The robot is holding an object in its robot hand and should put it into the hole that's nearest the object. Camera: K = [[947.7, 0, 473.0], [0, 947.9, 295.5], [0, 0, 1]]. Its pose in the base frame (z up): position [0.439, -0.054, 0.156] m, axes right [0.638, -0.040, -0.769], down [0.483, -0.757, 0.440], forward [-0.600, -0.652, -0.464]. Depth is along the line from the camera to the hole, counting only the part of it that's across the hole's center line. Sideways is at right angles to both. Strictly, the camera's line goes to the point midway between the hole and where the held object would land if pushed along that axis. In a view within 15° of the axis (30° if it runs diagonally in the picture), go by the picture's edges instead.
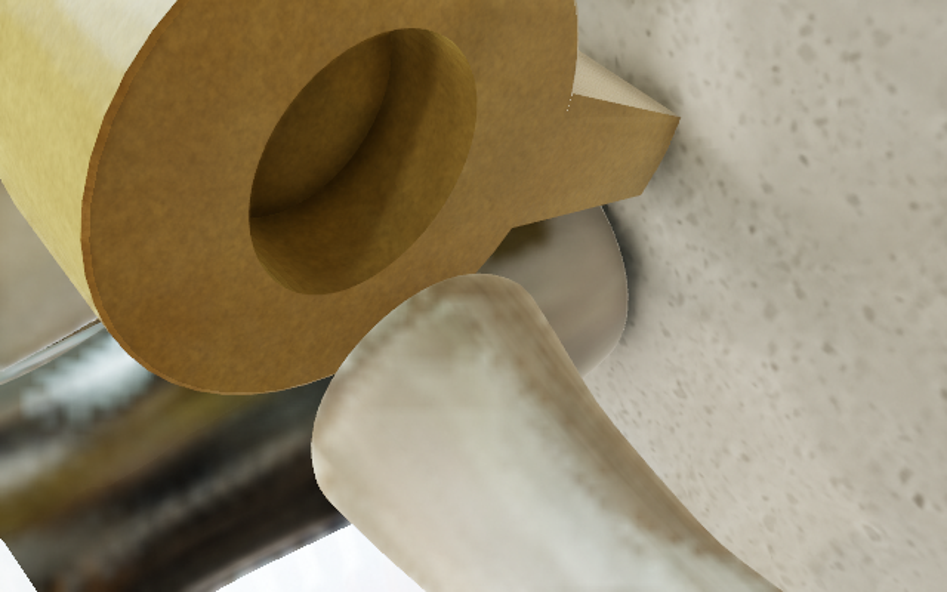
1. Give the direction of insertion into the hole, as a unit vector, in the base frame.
[-0.99, 0.14, 0.00]

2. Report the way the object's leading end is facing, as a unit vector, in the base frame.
[-0.99, 0.15, 0.00]

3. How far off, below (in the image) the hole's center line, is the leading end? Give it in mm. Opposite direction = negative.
+20

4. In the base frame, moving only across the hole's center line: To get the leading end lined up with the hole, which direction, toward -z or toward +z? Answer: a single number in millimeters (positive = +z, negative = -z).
-13

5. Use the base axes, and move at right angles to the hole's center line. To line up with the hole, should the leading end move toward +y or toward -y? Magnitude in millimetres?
17 mm +y

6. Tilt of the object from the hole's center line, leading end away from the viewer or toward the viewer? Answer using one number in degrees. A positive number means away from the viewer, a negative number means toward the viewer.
0
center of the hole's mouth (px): (370, 171)
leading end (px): (409, 377)
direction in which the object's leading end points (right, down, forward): [-0.64, -0.59, 0.50]
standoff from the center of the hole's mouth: 28 mm
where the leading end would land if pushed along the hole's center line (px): (313, 277)
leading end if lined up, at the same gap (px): (476, 266)
